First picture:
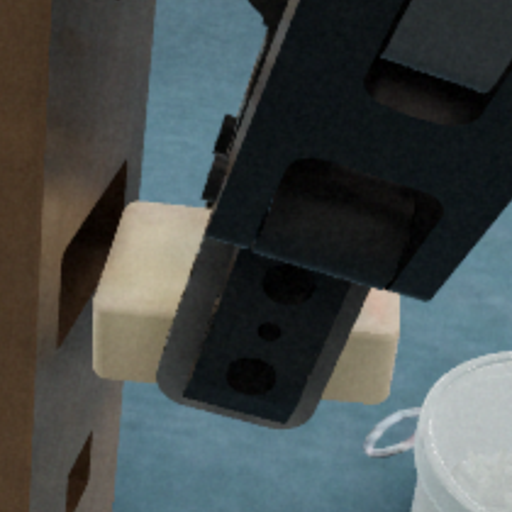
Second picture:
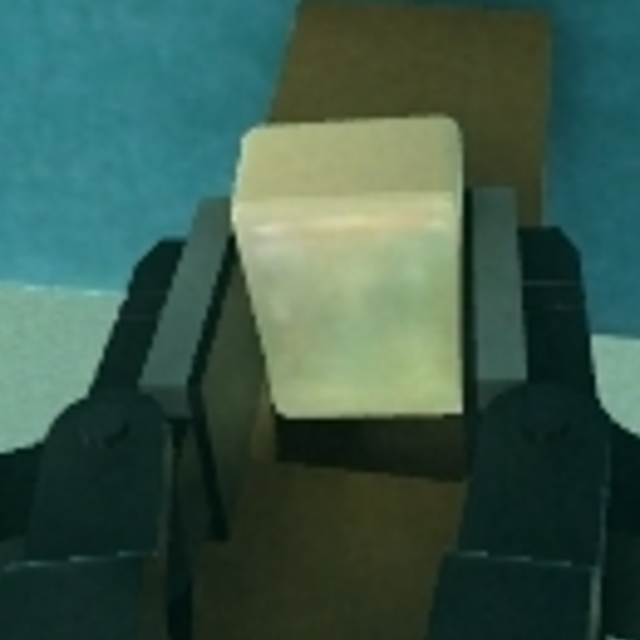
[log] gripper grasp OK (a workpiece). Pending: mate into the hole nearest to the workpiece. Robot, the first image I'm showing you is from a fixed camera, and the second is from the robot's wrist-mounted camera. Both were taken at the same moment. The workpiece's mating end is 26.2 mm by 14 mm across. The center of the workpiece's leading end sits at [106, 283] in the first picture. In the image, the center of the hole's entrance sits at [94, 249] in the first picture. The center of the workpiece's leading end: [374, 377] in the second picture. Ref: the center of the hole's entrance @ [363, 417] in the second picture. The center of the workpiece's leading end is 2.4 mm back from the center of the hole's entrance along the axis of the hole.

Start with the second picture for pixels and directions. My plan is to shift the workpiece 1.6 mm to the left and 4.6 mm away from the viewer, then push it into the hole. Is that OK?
Not yet. That move goes the wrong way. Swing the workpiece's rear end 5 degrees to the right and 2 degrees away from the viewer, pivoting on its leading end. Roll it 4 degrees clockwise, as seen from its rear end. Shift the workpiece 1.6 mm to the left and 4.6 mm toward the viewer. Then push it straight in.
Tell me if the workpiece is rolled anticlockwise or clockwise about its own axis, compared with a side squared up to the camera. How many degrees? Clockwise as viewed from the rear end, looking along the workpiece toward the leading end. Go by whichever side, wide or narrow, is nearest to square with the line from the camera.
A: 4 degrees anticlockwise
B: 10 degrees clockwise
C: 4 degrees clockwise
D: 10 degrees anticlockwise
B
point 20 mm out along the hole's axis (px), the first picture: [229, 275]
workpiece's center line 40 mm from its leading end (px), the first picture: [376, 310]
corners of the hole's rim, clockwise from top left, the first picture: [128, 155], [121, 246], [56, 352], [61, 253]
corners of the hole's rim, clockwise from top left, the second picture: [268, 355], [475, 378], [467, 484], [245, 458]
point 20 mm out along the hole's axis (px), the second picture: [362, 319]
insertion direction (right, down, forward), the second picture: [0.02, 0.79, 0.61]
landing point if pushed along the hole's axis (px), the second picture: [374, 388]
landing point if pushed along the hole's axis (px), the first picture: [90, 279]
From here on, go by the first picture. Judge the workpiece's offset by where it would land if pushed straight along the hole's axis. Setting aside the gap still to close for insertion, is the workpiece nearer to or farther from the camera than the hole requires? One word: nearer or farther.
farther
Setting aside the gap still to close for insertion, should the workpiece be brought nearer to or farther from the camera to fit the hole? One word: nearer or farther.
nearer
